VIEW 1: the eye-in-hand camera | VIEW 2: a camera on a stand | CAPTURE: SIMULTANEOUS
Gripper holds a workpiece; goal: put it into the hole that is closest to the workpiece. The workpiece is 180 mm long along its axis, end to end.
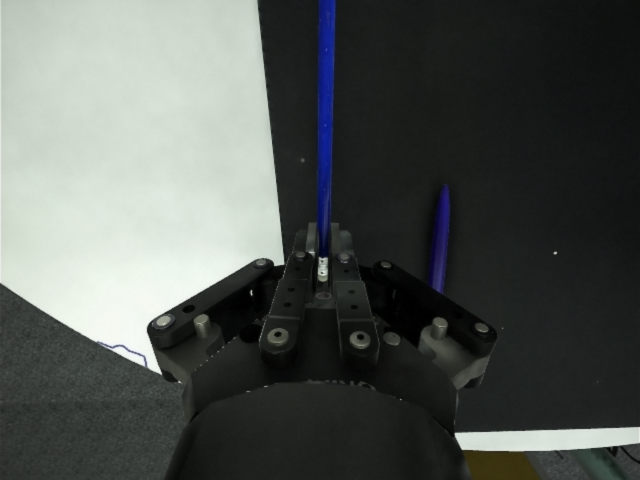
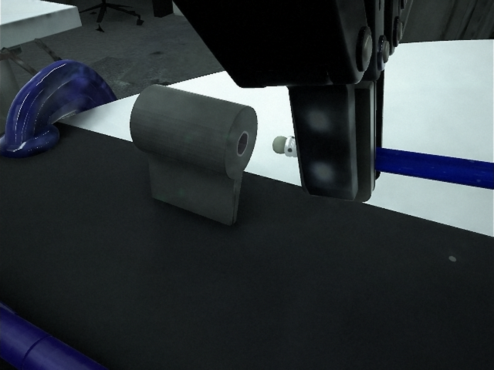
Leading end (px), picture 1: (322, 280)
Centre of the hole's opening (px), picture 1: (323, 295)
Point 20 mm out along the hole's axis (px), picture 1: (323, 265)
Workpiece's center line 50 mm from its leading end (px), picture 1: (324, 202)
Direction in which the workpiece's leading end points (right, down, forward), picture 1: [-0.01, 0.91, 0.41]
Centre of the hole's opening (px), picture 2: (242, 143)
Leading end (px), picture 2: (273, 143)
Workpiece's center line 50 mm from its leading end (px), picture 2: (435, 167)
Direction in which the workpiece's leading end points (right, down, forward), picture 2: [-0.89, -0.19, 0.42]
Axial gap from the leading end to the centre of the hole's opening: 1.2 cm
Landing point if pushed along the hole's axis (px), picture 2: (242, 135)
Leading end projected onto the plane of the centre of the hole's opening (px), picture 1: (323, 298)

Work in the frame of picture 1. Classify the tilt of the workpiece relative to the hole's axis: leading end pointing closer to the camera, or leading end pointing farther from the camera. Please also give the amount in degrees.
Farther, 8 deg

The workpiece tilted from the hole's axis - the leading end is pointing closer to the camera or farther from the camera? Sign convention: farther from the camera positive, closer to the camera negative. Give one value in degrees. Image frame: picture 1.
+8

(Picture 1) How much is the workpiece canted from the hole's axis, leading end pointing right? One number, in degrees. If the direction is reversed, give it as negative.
-1

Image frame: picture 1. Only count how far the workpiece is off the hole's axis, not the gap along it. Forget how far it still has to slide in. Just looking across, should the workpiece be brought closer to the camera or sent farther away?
farther away

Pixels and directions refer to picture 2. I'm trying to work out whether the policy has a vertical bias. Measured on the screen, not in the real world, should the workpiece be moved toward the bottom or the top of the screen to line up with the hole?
Bottom
